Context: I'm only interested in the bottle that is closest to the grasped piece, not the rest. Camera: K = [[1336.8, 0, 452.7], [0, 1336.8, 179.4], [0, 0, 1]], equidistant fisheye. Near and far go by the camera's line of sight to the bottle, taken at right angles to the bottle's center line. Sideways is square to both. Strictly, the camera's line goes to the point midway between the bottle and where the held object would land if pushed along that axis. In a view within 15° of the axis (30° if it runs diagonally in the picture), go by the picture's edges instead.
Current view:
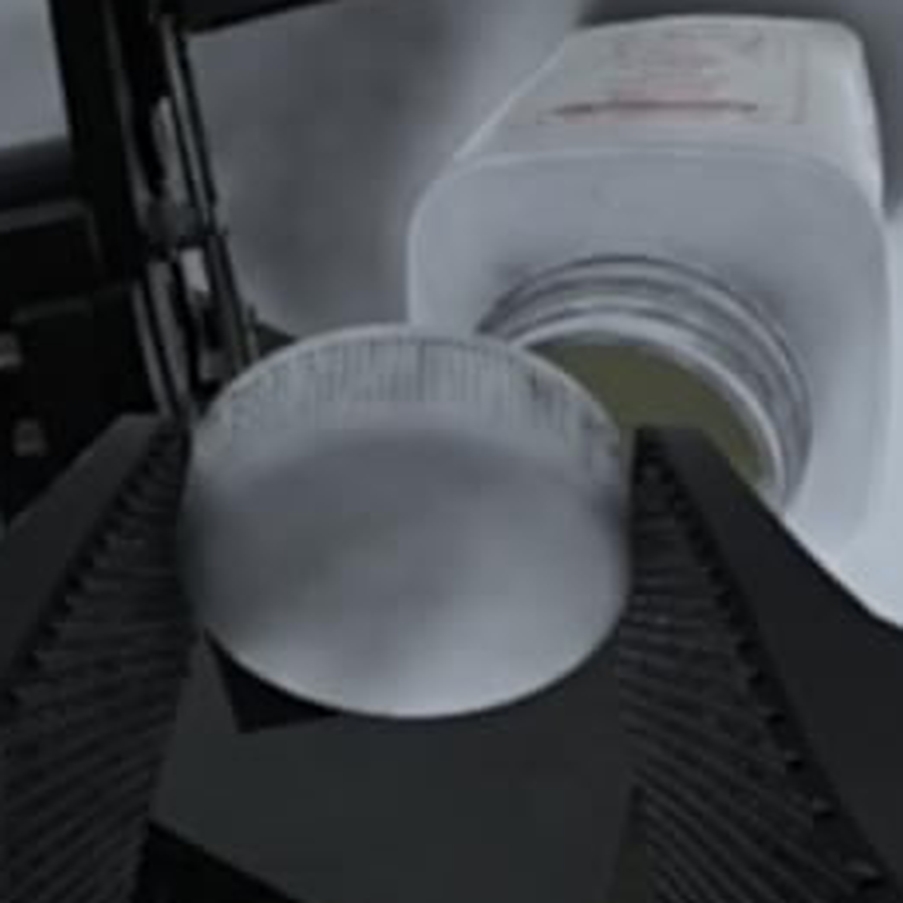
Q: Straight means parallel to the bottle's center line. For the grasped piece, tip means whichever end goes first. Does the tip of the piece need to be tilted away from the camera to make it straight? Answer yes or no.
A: yes

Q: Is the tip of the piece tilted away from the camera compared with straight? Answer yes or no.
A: no

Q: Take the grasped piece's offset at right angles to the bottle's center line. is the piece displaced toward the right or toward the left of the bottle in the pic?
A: toward the left

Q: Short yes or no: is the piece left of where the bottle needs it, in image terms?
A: Yes

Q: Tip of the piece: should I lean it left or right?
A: Right.

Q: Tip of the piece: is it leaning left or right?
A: Left.

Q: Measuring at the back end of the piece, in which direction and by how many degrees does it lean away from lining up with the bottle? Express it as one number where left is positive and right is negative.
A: -19°
